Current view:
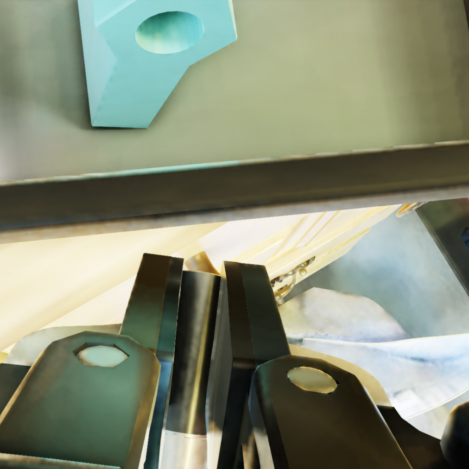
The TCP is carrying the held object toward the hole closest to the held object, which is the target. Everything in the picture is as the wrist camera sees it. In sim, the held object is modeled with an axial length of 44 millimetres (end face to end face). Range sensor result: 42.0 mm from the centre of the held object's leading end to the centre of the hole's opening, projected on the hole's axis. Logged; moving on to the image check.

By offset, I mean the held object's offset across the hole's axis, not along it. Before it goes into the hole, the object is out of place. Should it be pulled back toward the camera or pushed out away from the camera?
Pulled back
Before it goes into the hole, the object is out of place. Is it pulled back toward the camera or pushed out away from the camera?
Pushed out
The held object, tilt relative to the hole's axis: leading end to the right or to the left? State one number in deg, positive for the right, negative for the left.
+15
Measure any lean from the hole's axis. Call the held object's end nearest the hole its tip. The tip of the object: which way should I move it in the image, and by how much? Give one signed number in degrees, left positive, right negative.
15°
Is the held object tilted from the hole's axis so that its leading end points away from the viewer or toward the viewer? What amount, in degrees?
1° toward
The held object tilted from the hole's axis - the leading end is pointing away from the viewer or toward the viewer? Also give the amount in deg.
1° toward
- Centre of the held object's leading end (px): [202, 275]
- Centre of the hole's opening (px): [169, 33]
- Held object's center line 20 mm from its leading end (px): [185, 393]
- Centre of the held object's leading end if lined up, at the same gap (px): [201, 271]
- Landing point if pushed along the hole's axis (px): [171, 45]
